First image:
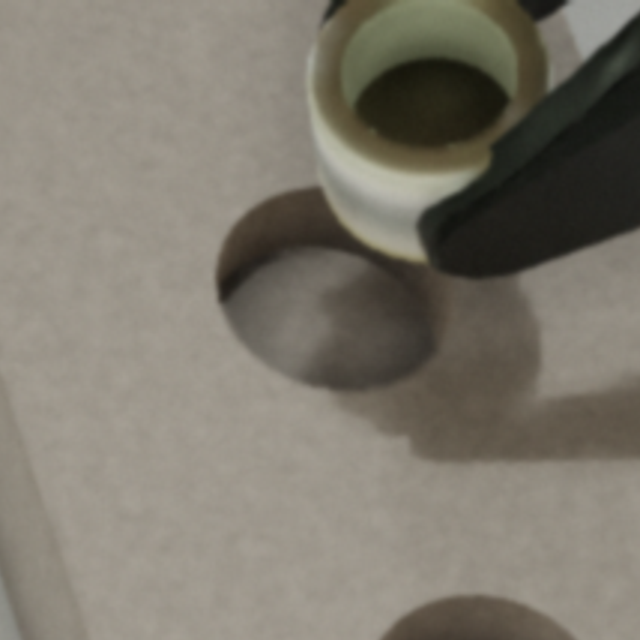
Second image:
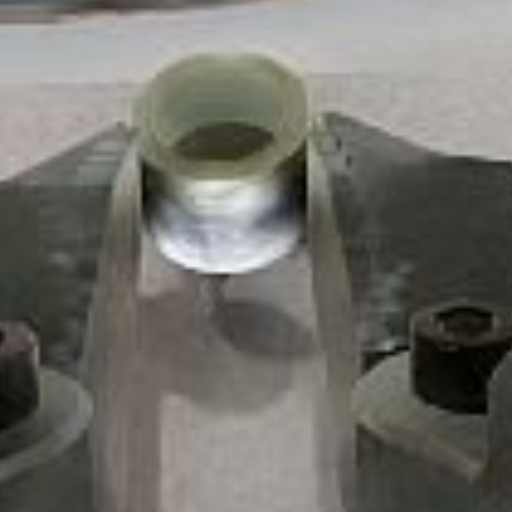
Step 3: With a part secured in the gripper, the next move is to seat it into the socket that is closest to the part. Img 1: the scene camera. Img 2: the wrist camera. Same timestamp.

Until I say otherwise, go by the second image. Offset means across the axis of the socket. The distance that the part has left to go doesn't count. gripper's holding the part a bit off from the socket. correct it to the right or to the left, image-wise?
to the right
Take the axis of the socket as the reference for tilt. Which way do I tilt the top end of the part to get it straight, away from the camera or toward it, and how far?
Toward the camera, 11 degrees
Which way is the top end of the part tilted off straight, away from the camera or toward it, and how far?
Away from the camera, 11 degrees
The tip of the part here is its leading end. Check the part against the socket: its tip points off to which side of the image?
Left
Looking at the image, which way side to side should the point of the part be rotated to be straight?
Right
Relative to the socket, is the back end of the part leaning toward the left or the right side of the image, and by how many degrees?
Toward the right side, 4 degrees
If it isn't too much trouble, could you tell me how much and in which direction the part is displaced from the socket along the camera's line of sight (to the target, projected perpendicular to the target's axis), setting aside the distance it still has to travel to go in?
2 mm toward the camera
